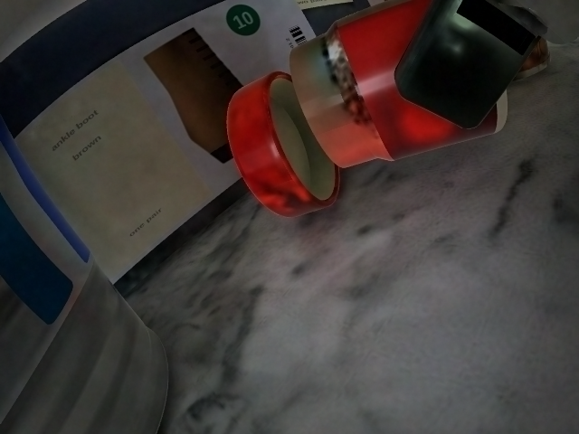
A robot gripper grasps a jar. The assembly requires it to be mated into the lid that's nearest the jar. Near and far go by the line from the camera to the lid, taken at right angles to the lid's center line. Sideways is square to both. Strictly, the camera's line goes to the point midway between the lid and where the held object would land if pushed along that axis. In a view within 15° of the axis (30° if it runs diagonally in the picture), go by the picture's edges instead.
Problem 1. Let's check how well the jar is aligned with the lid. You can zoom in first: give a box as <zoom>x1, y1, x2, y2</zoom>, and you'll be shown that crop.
<zoom>140, 0, 430, 290</zoom>
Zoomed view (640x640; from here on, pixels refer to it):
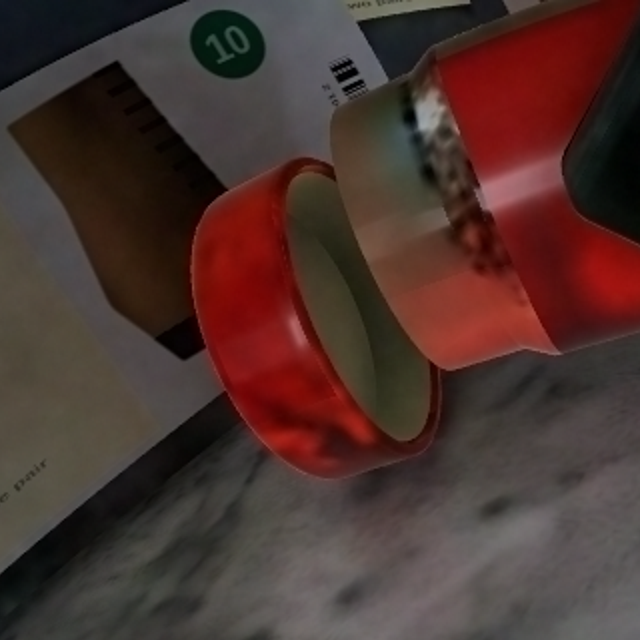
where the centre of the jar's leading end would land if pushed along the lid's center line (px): (368, 249)
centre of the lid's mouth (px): (373, 300)
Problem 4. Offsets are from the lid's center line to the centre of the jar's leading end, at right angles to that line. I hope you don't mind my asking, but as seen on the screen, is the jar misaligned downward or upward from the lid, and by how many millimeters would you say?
Upward, 6.8 mm
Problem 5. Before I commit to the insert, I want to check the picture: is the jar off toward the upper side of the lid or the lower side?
It's off toward the upper side in the picture.
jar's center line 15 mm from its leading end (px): (507, 196)
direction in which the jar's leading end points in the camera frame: [-0.84, 0.22, 0.49]
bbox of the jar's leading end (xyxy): [329, 104, 467, 370]
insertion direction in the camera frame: [-0.84, 0.23, 0.49]
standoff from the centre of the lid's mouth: 6.4 mm
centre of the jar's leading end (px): (408, 233)
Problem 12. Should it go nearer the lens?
Yes
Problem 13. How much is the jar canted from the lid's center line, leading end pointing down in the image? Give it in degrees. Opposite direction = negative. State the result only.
-1
